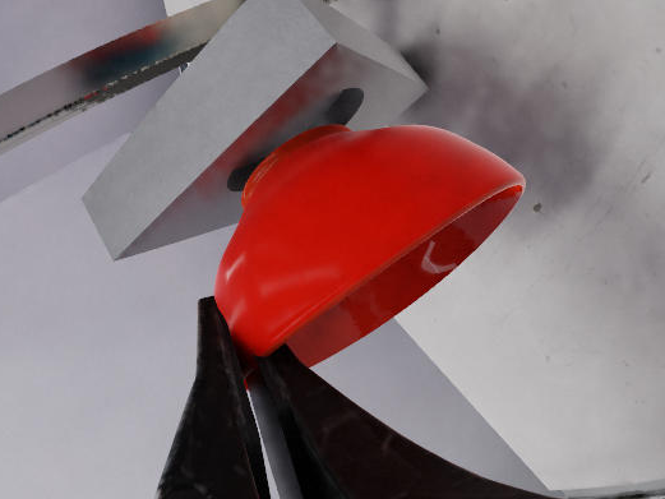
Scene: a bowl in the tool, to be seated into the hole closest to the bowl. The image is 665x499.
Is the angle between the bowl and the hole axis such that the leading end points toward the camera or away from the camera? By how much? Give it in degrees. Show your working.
If it were straight, the bowl would be seen about 79° from end-on
It's seen about 63° from end-on
Its back end leans 79 - 63 = 16° toward the camera, so its leading end points away from the camera
Answer: away, 16°

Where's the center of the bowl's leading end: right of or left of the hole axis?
left

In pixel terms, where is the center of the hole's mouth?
(297, 142)

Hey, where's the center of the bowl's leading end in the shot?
(299, 172)

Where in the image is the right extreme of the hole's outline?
(364, 95)

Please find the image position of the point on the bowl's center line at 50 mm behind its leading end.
(378, 282)

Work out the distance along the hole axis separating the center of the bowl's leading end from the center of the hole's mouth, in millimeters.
9.4 mm

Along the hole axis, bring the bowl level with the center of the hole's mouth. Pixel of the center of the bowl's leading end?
(285, 152)

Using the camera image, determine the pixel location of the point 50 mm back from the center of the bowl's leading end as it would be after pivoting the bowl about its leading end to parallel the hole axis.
(377, 284)
